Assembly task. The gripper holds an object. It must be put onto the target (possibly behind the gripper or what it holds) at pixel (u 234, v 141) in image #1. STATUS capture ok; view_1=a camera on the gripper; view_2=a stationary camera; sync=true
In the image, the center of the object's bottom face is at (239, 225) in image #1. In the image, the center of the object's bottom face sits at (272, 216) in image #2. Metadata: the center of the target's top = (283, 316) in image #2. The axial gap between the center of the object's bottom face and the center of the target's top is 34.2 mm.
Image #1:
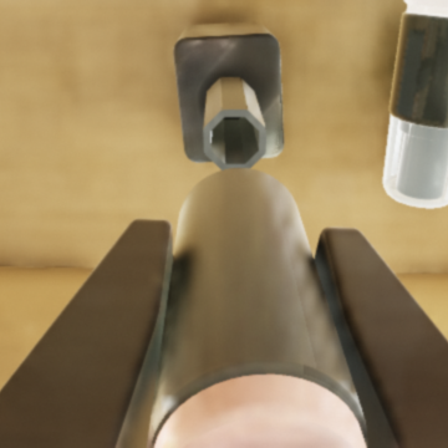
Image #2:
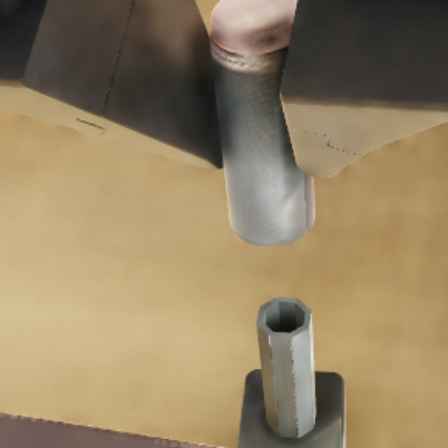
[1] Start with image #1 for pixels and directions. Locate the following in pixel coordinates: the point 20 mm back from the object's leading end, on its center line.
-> (245, 297)
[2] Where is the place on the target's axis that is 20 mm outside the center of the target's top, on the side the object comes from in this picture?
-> (238, 172)
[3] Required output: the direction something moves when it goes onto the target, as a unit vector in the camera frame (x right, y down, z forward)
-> [-0.11, -0.39, 0.91]
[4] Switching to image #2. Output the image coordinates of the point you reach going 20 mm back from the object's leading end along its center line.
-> (265, 137)
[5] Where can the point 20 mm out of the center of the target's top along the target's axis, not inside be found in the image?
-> (279, 255)
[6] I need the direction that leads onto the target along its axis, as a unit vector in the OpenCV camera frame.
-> [0.14, 0.71, 0.69]
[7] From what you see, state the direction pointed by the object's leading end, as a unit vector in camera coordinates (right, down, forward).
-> [0.14, 0.71, 0.69]
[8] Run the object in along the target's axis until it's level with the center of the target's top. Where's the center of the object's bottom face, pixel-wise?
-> (280, 327)
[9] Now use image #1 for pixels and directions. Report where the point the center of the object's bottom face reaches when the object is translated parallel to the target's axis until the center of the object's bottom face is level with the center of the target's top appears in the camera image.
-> (233, 157)
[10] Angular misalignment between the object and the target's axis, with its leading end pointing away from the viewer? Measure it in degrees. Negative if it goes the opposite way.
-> 0
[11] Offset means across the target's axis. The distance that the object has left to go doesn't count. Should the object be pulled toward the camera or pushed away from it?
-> pulled
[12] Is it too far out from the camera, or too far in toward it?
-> Too far out from the camera, 3.2 mm.
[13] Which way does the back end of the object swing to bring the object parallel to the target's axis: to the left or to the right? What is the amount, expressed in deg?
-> 0°
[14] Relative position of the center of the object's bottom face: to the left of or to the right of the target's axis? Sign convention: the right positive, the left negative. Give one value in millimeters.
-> -0.5
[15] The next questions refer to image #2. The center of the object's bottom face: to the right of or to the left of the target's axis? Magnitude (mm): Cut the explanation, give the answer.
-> 0.9 mm left
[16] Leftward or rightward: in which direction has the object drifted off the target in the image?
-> Leftward
